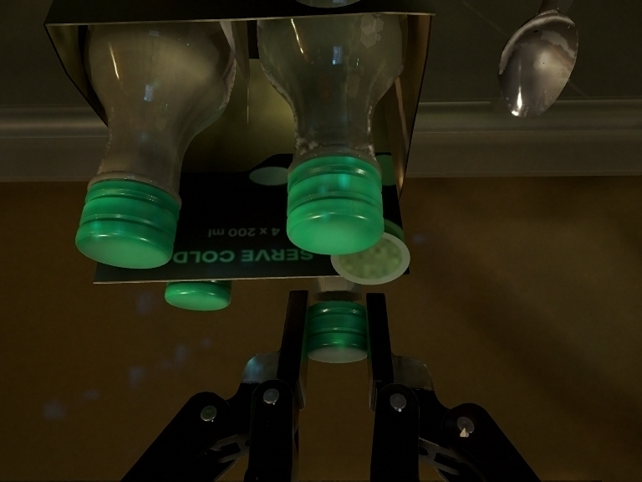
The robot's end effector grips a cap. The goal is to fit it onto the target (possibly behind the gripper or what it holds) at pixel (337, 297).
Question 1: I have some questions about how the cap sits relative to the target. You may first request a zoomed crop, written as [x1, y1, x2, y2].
[270, 250, 400, 380]
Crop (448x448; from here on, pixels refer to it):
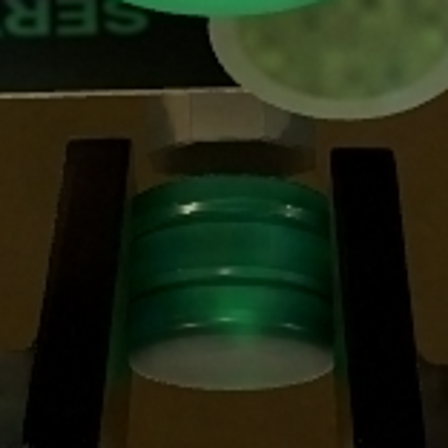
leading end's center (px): (230, 214)
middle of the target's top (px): (232, 161)
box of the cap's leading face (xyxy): [122, 170, 341, 252]
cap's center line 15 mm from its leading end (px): (229, 343)
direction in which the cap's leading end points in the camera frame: [0.03, -0.85, 0.52]
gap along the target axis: 5.1 mm
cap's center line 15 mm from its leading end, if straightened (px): (233, 347)
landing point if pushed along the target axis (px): (230, 171)

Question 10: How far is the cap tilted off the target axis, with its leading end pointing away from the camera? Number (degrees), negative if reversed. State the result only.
7.1

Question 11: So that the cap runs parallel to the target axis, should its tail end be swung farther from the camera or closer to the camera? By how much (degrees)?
farther, 7.1°

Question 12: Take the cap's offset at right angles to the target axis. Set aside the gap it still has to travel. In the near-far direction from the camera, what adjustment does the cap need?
Move it nearer the camera.

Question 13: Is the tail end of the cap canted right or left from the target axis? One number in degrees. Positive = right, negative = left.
-1.5
